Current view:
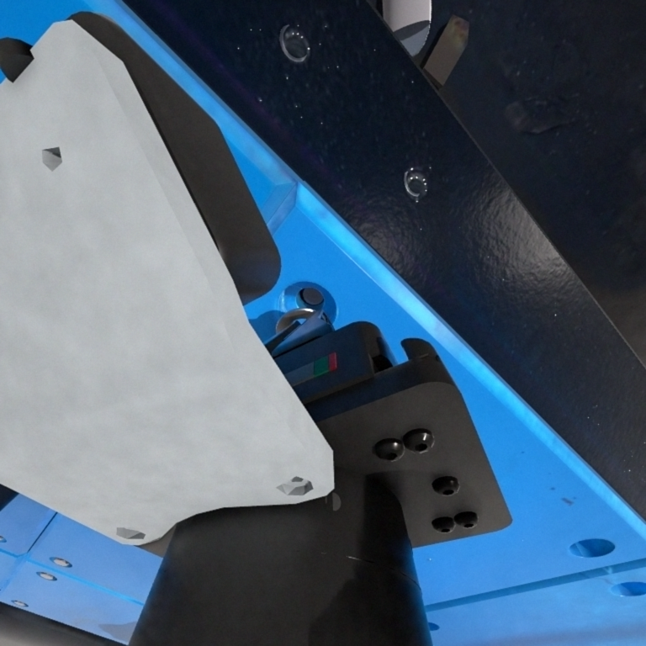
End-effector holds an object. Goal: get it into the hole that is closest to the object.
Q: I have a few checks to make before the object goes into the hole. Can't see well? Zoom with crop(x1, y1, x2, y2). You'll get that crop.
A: crop(250, 270, 360, 380)
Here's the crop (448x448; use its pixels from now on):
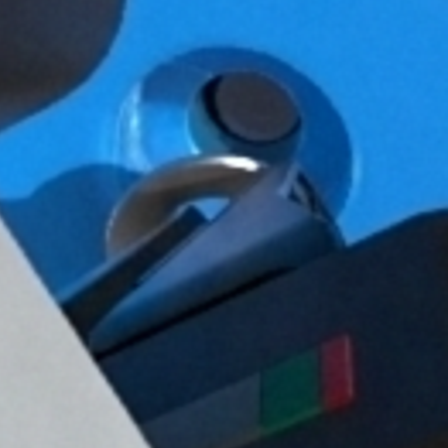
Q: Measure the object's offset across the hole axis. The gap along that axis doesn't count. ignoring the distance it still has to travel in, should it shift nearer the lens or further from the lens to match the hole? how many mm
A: nearer the lens, 2 mm
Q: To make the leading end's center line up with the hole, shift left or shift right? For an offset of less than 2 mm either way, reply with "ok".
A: ok
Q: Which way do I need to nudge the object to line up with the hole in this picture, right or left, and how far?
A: Left, 1 mm
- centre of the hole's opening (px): [230, 163]
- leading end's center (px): [209, 238]
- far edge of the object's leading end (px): [180, 315]
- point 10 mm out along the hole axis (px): [220, 190]
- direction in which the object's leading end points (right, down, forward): [-0.17, -0.55, 0.81]
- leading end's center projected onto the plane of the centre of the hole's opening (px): [232, 174]
